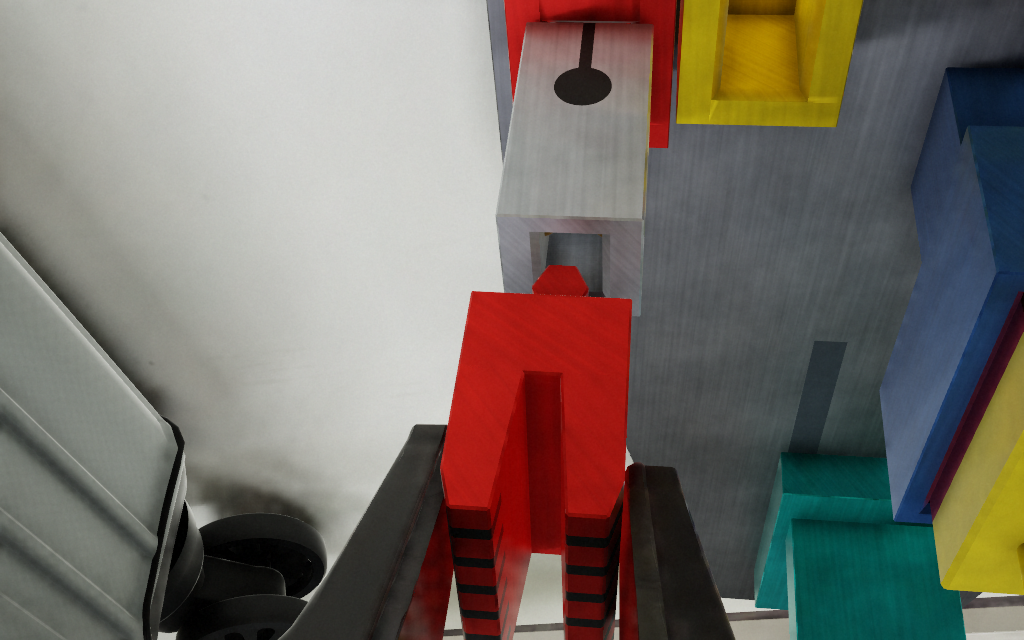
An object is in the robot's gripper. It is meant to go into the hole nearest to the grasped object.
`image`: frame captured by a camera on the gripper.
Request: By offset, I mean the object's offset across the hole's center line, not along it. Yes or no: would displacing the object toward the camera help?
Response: Yes
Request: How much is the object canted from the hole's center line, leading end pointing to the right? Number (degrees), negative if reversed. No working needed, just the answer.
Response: 0
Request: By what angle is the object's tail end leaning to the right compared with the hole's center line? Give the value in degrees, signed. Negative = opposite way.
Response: 0
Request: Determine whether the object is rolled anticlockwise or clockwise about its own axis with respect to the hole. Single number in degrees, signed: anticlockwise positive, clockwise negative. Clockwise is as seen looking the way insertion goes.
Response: -1
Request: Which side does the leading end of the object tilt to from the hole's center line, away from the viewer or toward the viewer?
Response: Away
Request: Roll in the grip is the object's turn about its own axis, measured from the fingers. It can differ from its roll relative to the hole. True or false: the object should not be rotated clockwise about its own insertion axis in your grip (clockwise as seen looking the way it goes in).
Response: False
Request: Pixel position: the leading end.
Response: [562, 293]
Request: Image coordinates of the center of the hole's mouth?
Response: [570, 268]
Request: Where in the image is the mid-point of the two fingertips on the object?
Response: [543, 444]
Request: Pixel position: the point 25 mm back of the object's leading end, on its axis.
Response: [549, 427]
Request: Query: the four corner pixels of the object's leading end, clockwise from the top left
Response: [544, 263], [581, 264], [580, 321], [545, 319]
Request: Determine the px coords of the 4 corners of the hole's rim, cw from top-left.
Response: [533, 234], [606, 237], [606, 300], [537, 297]
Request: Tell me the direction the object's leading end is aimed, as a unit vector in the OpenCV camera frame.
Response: [0.10, -0.73, 0.67]
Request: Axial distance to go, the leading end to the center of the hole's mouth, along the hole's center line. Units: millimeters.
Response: 2.8 mm
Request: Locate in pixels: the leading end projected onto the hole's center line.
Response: [569, 283]
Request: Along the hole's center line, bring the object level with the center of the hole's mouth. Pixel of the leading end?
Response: [564, 278]
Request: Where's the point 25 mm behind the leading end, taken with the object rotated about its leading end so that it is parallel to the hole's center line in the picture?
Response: [547, 436]
